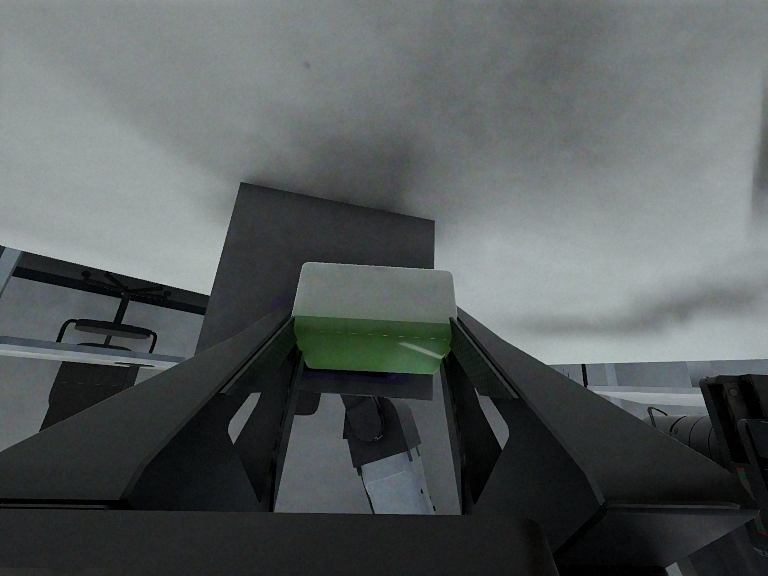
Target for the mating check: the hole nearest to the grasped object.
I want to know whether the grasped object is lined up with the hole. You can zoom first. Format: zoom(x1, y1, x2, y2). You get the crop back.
zoom(160, 170, 520, 530)
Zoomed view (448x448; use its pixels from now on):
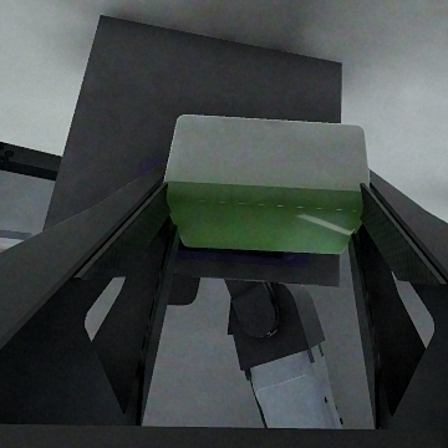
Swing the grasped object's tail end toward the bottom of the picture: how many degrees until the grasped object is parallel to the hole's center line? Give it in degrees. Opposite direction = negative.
14
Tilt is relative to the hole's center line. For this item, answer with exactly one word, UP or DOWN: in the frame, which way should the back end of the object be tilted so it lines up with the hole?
DOWN
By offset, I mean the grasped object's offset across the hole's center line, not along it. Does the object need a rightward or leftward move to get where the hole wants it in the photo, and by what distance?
Leftward, 12.5 mm
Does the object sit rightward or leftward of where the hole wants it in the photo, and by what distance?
Rightward, 12.5 mm
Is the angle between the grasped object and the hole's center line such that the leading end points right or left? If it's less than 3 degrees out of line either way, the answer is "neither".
Right
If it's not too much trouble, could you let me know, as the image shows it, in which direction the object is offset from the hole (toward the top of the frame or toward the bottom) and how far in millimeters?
Toward the bottom of the frame, 1.1 mm
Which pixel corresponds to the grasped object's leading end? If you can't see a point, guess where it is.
(265,213)
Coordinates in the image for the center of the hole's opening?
(225,213)
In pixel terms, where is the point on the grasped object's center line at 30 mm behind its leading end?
(269,171)
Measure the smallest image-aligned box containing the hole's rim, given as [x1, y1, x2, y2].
[139, 165, 300, 259]
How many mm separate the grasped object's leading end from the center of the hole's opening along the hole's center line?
Unclear when looking along the axis: about 0 to 11 mm. A look from the side would settle it.
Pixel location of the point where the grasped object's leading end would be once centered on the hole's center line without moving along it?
(228,209)
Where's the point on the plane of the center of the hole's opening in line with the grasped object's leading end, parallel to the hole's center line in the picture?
(260,217)
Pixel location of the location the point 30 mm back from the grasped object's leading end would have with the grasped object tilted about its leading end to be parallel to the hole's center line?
(289,197)
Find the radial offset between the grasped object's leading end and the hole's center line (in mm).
12.5 mm
